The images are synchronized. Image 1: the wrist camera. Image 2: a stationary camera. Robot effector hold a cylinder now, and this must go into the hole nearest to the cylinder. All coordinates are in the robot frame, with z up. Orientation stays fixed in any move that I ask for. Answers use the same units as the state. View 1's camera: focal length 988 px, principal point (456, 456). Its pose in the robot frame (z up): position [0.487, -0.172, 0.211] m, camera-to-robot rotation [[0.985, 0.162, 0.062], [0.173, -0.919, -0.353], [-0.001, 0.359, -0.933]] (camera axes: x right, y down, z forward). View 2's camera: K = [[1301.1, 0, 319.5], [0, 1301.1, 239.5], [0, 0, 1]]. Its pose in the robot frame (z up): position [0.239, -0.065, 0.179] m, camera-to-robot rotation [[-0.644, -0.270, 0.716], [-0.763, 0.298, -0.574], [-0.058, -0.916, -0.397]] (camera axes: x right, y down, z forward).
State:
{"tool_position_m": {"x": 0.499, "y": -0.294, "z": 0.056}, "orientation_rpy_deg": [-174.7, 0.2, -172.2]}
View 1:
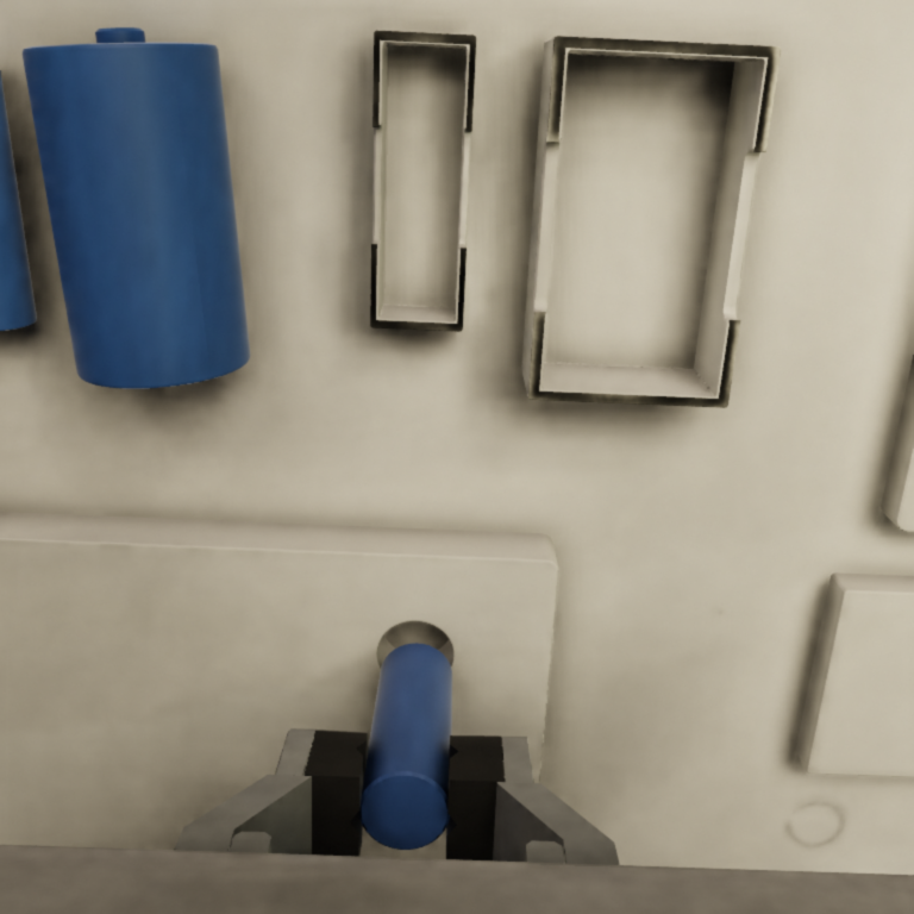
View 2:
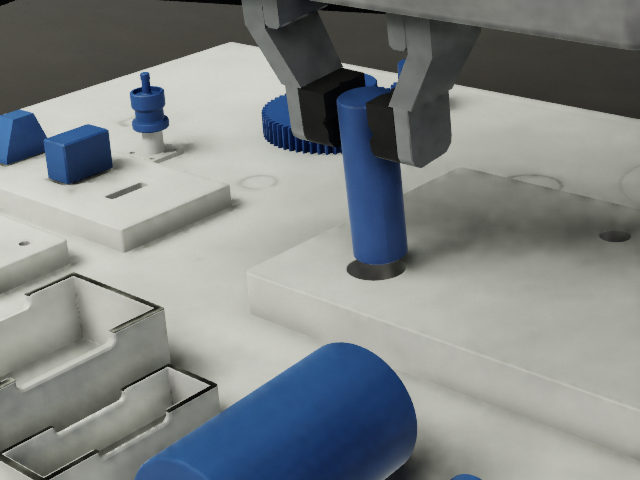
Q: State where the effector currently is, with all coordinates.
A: {"x": 0.499, "y": -0.294, "z": 0.056}

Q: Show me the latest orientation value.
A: [-174.7, 0.2, -172.2]
